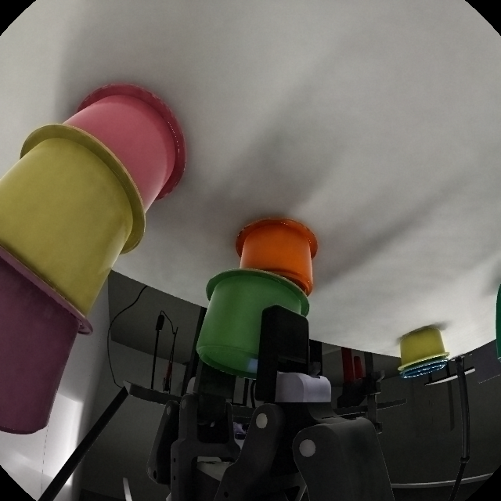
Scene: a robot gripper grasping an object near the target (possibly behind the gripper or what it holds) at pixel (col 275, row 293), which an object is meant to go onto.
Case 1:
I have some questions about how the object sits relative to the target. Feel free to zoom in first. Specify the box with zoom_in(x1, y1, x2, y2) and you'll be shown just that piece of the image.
zoom_in(170, 270, 340, 440)
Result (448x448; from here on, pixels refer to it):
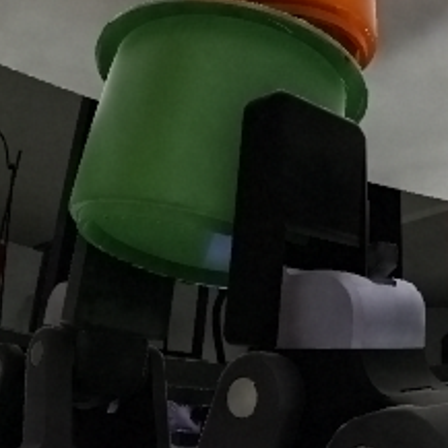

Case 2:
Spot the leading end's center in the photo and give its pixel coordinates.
(230, 82)

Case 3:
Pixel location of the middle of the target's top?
(277, 62)

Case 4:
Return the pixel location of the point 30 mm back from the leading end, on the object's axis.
(196, 222)

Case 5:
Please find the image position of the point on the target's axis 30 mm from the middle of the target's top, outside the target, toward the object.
(270, 203)

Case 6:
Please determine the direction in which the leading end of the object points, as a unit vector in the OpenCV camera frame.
[0.21, -0.70, 0.69]

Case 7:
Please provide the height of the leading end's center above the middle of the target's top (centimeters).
0.6 cm

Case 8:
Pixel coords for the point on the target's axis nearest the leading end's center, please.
(276, 87)

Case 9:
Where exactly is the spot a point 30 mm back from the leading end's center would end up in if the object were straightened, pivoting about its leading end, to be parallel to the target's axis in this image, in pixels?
(216, 229)

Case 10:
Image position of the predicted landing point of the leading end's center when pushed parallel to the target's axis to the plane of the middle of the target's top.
(232, 57)

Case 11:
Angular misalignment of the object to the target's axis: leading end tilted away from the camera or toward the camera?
Away

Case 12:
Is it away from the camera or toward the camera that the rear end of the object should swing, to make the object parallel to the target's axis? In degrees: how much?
Away, 5°

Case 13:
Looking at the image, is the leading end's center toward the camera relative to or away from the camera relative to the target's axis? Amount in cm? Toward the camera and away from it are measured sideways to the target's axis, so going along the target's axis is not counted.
Toward, 0.1 cm

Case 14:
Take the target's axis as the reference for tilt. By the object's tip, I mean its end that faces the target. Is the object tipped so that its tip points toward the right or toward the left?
Its tip points toward the right.

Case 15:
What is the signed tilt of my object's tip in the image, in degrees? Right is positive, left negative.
7°
